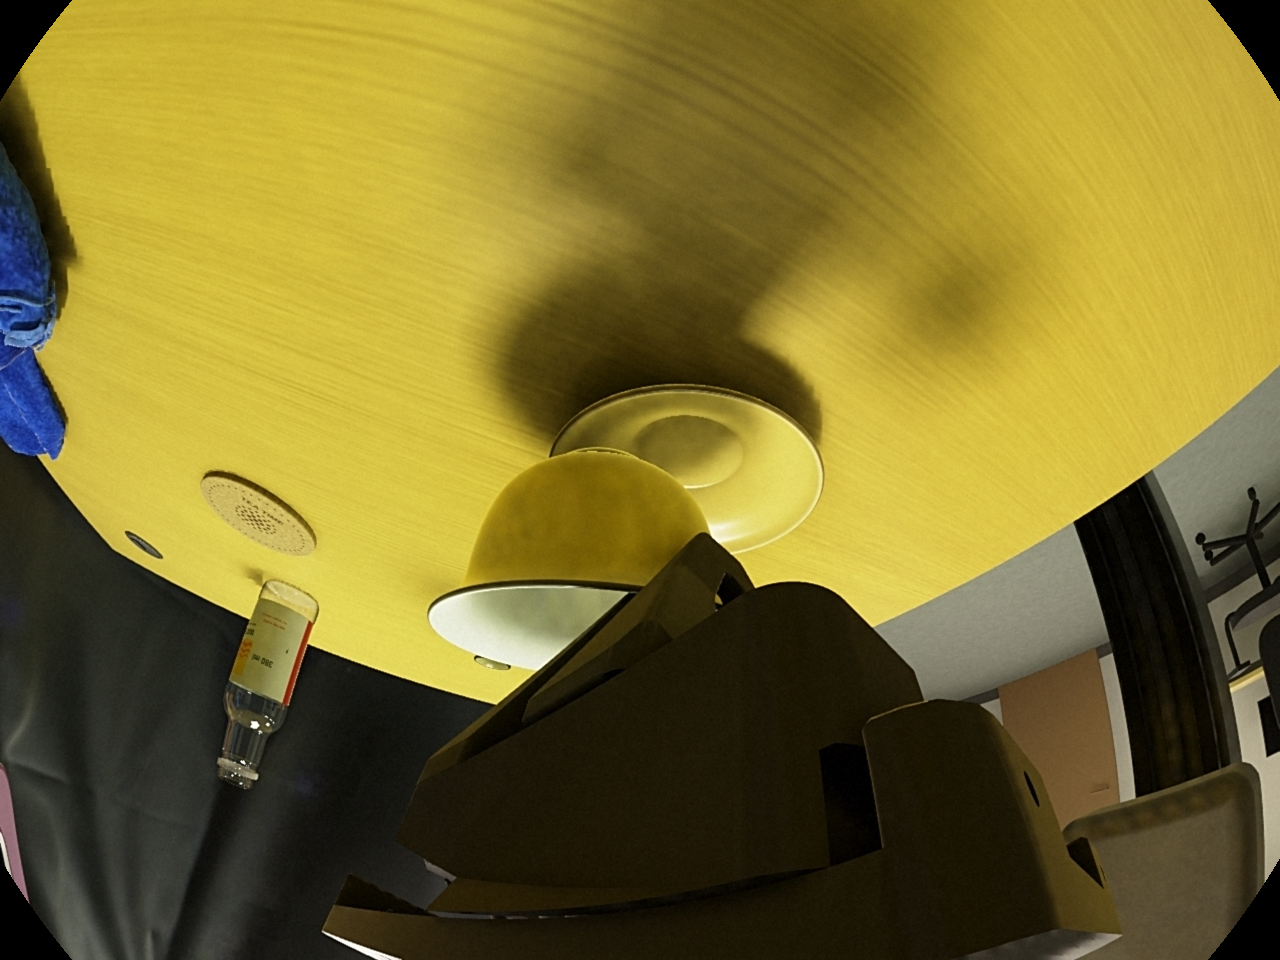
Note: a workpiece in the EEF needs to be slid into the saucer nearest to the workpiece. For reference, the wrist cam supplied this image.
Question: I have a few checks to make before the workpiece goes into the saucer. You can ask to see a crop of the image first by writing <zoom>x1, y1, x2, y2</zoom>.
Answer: <zoom>190, 0, 980, 790</zoom>
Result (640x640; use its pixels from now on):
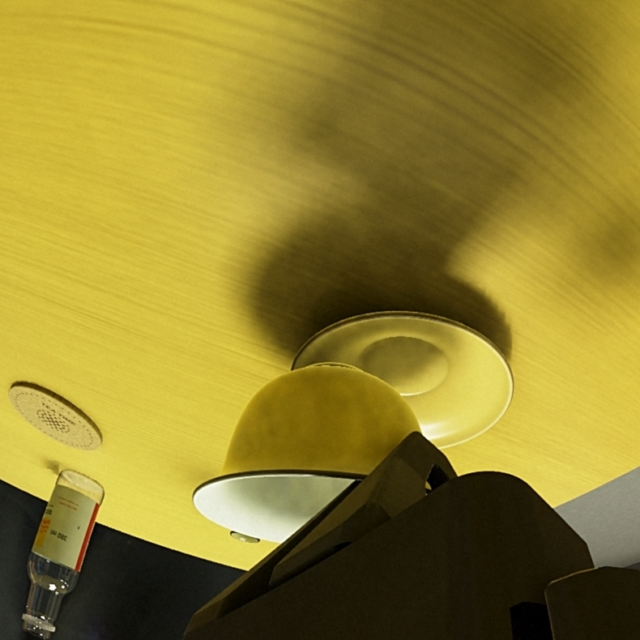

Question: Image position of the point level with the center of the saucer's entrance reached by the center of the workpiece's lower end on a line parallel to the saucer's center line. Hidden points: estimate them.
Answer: [334, 378]

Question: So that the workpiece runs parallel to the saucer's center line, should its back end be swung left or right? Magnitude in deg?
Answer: Left, 5°

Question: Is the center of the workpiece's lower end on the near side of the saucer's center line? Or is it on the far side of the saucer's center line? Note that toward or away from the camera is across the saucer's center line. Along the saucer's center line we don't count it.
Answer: Near side

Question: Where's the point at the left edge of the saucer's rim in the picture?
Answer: [294, 386]

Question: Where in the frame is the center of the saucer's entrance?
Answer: [401, 398]

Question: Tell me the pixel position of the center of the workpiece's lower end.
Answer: [333, 386]

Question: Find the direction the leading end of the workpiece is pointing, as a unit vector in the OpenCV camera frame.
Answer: [0.01, -0.83, 0.55]

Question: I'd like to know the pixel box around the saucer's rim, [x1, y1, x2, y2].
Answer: [294, 319, 508, 450]

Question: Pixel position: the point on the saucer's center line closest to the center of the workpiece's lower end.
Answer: [400, 405]

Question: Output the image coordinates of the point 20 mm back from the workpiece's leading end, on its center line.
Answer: [330, 430]

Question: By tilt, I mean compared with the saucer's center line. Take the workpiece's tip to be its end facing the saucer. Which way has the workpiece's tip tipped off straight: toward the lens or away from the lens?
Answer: Toward the lens, by 3°.

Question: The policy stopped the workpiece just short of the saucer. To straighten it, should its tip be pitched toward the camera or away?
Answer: Its tip should be pitched away from the camera.
